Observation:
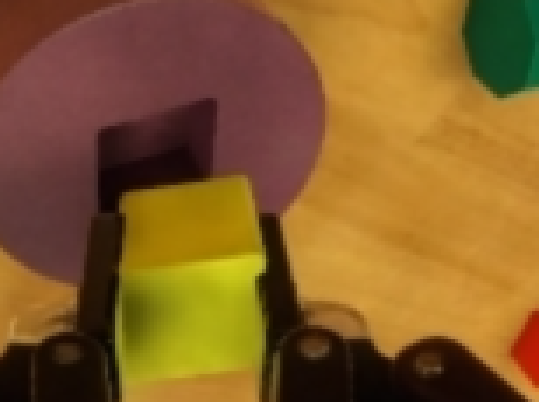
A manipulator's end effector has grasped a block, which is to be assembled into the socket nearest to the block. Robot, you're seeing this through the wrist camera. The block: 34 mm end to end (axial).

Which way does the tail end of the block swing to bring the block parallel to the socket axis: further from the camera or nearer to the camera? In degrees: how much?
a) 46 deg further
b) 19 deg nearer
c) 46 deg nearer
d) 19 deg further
d
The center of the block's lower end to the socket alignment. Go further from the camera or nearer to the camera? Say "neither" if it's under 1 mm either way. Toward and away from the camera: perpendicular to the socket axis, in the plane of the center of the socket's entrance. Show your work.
Leading end at (184, 236), socket at (156, 162)
Gap along the axis ≈ 22.7 mm
Pushed straight in, it lands at (157, 176)
Its miss has a component of 13.1 px further from the camera
Scale that way ≈ 2.98 px/mm
Offset = 13.1 / 2.98 = 4.4 mm
=> Nearer
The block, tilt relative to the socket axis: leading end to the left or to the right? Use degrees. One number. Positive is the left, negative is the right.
-10
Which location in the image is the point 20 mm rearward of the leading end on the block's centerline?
(186, 283)
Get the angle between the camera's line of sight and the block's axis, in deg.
30
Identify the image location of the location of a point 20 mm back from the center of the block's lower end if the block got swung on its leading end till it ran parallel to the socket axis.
(212, 298)
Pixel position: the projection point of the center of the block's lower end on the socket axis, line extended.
(184, 222)
